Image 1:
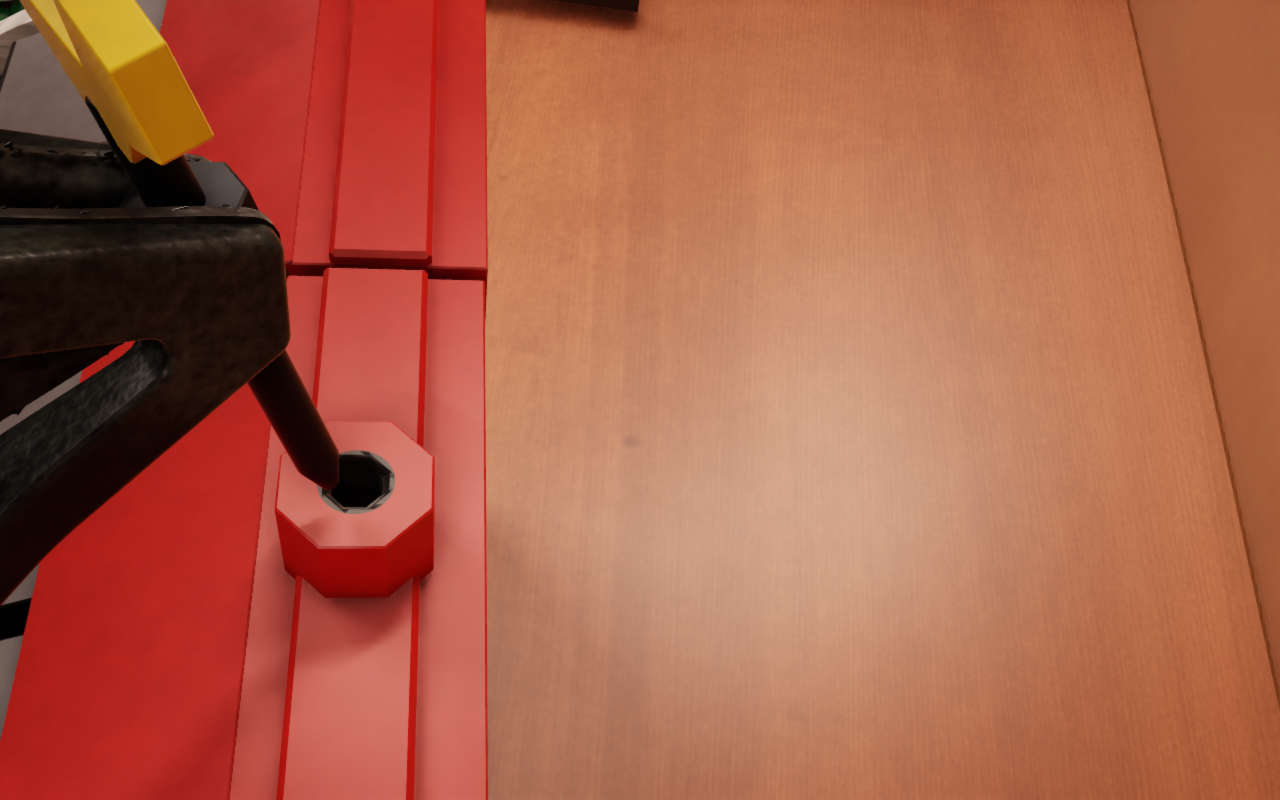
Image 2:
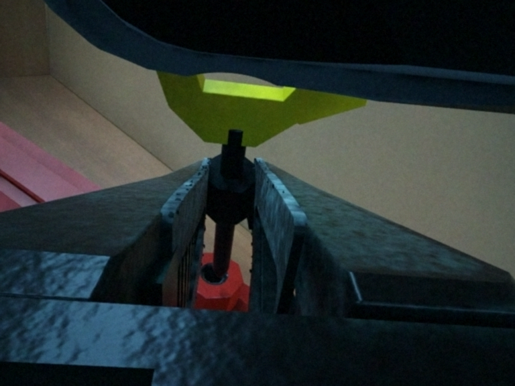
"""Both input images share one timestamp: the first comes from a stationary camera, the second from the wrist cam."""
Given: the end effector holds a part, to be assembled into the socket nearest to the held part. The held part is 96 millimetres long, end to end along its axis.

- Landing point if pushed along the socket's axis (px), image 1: (332, 503)

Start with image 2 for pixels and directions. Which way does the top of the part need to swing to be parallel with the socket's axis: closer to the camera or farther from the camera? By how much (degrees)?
Farther, 13°

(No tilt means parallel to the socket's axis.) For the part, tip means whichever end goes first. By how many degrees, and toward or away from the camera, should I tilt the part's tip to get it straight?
13 degrees, toward the camera.
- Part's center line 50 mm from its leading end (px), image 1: (192, 231)
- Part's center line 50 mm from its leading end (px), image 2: (230, 181)

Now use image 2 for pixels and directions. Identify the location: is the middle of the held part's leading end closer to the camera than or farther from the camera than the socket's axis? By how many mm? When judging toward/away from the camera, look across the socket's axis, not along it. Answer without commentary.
Closer, 4.2 mm

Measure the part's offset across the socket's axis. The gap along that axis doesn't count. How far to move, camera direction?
4.2 mm away from the camera.
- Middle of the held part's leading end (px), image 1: (330, 483)
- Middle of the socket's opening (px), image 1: (356, 481)
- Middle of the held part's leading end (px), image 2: (219, 274)
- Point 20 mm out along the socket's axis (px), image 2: (224, 236)
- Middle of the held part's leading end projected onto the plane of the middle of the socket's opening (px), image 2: (217, 283)

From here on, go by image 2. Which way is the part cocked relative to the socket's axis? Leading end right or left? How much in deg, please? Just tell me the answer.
Right, 6°

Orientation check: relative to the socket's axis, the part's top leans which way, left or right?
Left
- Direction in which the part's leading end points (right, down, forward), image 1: [0.12, 0.60, 0.79]

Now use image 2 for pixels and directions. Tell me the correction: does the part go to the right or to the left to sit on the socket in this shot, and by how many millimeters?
To the left, 2.2 millimeters

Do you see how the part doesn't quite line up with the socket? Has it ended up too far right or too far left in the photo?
It's ended up too far right.
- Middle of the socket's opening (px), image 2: (213, 273)
